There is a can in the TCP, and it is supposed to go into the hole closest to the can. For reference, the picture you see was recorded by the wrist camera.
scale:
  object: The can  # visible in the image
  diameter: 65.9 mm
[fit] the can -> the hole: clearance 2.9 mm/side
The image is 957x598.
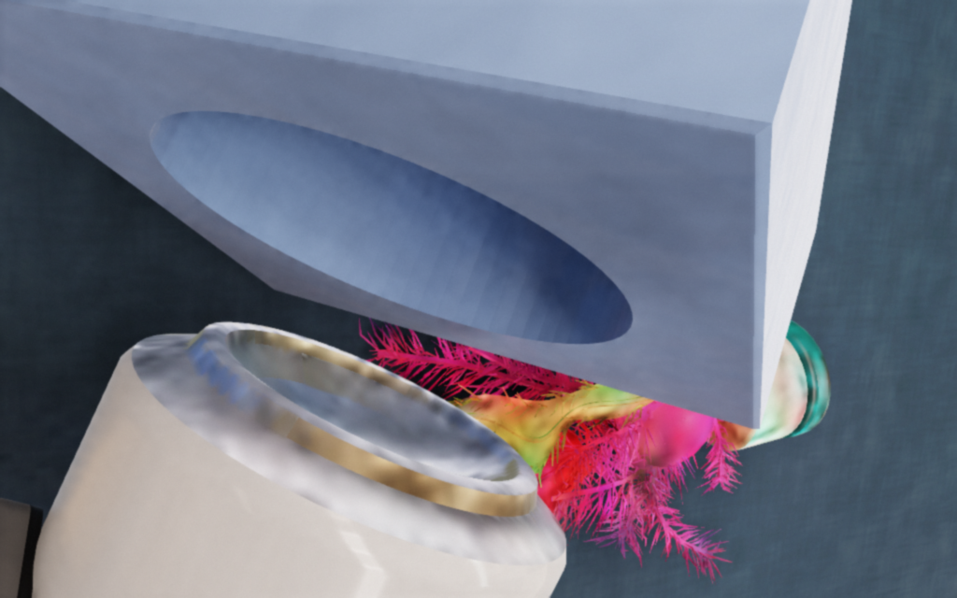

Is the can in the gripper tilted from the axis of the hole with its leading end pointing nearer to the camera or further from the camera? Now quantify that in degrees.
Nearer, 18°

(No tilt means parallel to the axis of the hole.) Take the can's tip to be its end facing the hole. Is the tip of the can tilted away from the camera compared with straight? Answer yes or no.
no

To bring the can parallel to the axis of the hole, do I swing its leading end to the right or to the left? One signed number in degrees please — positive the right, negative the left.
-4

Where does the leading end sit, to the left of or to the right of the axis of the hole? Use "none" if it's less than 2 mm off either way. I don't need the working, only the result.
Right
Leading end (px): (377, 398)
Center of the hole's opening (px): (391, 246)
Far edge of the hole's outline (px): (376, 295)
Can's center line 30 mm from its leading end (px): (285, 588)
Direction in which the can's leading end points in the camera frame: [0.44, -0.90, -0.07]

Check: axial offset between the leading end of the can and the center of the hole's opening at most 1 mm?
No
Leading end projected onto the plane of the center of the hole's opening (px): (430, 260)
